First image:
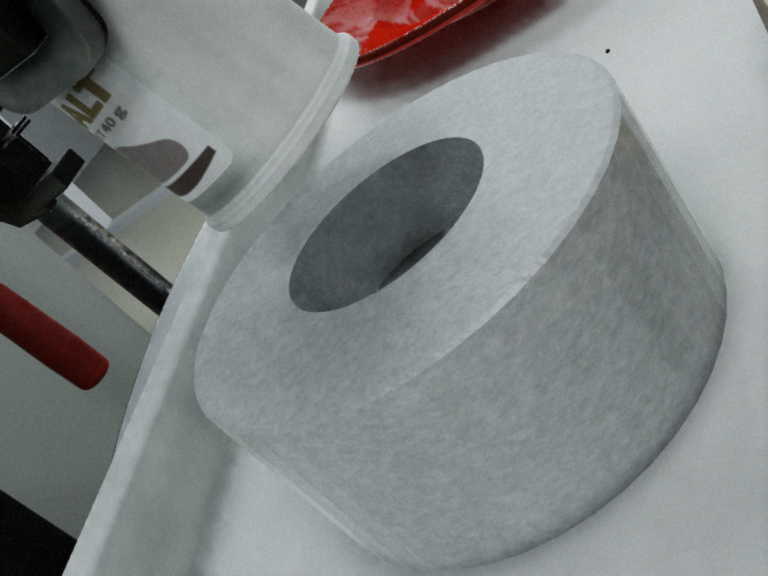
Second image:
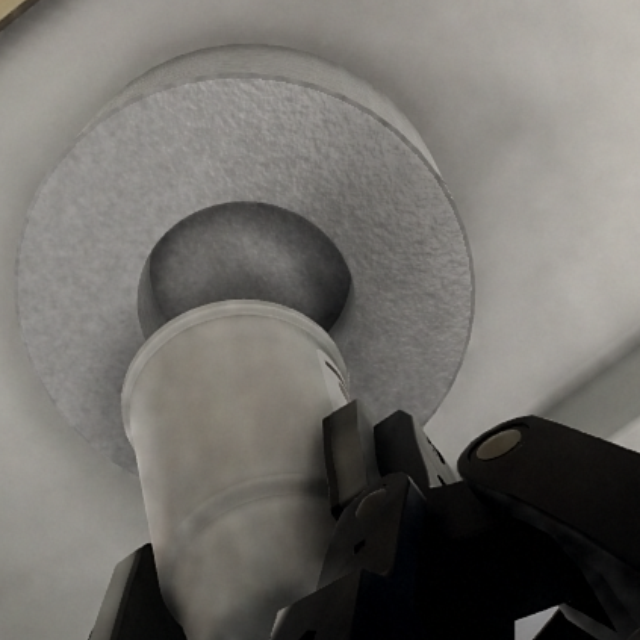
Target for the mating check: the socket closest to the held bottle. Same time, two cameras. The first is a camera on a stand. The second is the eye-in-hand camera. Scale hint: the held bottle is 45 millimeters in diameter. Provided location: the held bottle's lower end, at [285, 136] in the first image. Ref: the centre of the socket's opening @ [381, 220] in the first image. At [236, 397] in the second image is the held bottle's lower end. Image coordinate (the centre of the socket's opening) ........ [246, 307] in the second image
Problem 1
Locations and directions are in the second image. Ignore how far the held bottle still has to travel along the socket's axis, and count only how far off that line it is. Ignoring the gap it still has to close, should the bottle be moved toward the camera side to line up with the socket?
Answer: Yes

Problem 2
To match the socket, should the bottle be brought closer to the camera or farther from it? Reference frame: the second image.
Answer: Closer

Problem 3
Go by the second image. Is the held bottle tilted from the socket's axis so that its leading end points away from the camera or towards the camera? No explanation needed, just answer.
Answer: Towards

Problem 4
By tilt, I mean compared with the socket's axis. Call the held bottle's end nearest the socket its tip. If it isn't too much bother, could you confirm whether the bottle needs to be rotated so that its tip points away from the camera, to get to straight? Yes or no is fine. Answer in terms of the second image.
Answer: Yes

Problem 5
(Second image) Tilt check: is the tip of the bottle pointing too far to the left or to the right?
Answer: left

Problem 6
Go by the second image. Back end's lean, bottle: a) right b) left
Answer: a
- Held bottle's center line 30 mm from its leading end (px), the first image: [150, 33]
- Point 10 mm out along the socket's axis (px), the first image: [349, 183]
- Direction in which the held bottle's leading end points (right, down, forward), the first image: [0.75, 0.53, 0.40]
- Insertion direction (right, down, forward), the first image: [0.60, 0.66, 0.46]
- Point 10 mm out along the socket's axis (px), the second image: [244, 324]
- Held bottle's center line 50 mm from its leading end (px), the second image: [273, 570]
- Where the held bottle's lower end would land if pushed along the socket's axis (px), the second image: [241, 353]
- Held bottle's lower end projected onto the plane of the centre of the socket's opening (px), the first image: [355, 216]

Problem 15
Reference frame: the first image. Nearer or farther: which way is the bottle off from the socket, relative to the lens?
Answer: Farther

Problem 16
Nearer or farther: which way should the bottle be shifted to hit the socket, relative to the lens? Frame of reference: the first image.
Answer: Nearer
